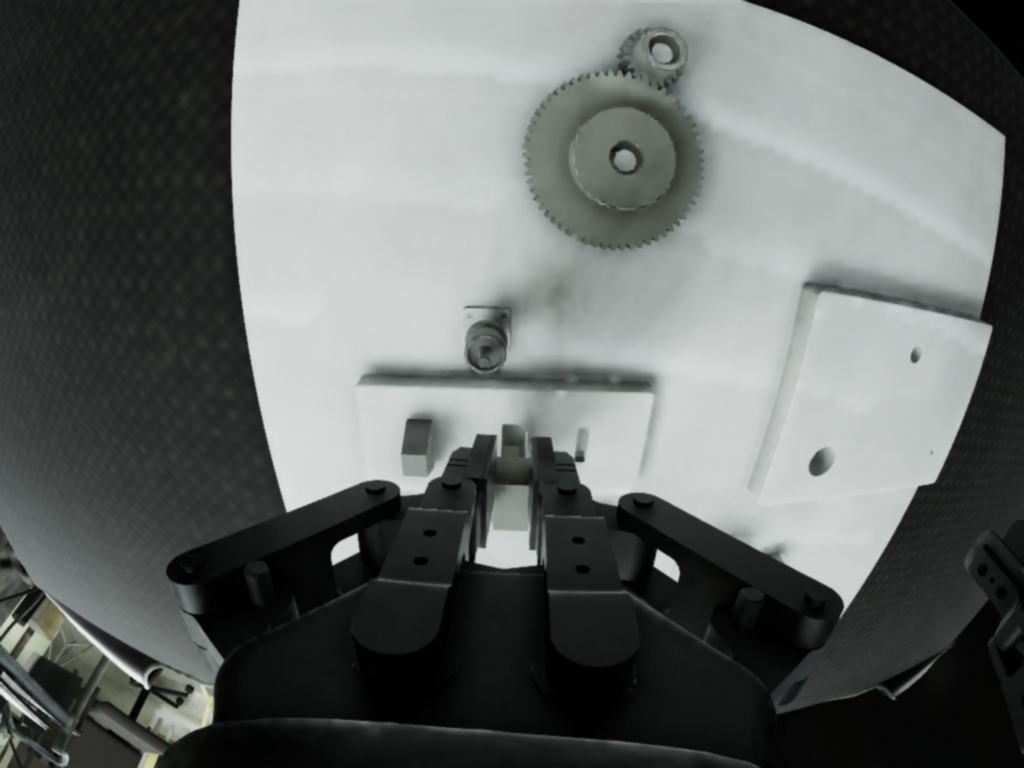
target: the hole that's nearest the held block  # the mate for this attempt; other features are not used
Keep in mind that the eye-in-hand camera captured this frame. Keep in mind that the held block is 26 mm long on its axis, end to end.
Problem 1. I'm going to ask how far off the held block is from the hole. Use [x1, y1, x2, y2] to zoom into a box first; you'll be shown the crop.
[460, 400, 580, 520]
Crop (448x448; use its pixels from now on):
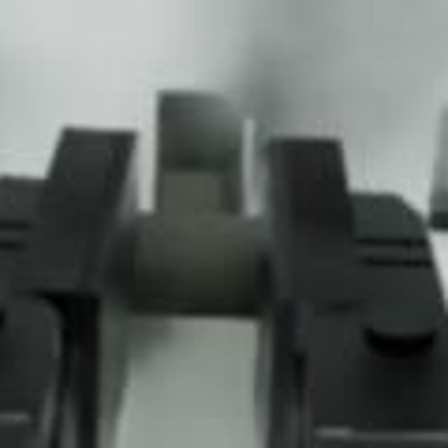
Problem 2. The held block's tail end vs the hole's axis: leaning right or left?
Left
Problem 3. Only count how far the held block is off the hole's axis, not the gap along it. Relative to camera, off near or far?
Far
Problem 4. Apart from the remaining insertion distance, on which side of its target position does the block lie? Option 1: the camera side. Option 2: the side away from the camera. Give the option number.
2
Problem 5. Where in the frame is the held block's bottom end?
(200, 239)
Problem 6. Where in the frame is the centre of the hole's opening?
(203, 168)
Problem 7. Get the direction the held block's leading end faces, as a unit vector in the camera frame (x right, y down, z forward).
[0.04, -0.44, 0.90]
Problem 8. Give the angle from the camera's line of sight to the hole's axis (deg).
32.2°
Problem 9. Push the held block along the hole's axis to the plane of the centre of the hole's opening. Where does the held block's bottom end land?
(198, 194)
